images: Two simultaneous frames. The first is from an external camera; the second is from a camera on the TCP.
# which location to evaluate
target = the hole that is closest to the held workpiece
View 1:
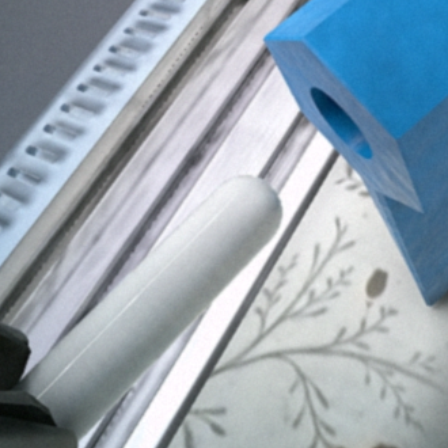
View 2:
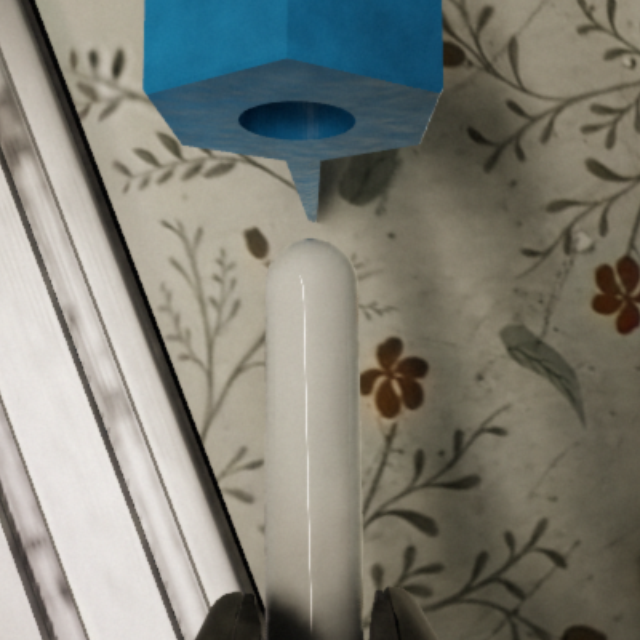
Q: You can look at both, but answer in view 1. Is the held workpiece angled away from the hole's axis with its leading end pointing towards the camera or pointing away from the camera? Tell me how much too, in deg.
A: Towards, 6°
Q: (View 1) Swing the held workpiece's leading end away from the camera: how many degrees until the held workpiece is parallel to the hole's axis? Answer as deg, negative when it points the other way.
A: 6
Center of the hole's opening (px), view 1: (340, 123)
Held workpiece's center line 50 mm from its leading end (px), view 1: (64, 395)
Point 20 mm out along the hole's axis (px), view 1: (258, 193)
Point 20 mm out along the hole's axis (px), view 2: (296, 257)
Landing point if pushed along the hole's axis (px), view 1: (345, 123)
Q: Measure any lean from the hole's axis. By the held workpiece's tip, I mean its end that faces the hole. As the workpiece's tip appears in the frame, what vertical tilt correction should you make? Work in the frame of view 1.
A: Tip tilted down
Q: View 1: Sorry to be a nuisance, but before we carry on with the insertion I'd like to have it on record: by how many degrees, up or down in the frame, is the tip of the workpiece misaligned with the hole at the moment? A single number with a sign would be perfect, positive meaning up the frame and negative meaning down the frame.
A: +5°
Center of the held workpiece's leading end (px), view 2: (311, 238)
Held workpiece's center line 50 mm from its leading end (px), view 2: (313, 581)
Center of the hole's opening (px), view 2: (297, 122)
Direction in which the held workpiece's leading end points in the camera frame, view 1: [0.70, -0.70, 0.10]
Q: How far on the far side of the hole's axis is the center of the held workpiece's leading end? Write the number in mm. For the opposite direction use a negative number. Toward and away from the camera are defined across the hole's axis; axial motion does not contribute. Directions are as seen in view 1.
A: -3
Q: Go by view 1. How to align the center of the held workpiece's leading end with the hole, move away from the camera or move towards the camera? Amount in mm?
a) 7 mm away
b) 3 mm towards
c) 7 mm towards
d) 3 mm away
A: d
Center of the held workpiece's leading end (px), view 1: (271, 185)
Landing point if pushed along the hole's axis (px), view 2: (311, 118)
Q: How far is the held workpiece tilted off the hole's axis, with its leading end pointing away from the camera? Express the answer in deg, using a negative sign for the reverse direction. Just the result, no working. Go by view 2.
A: -8
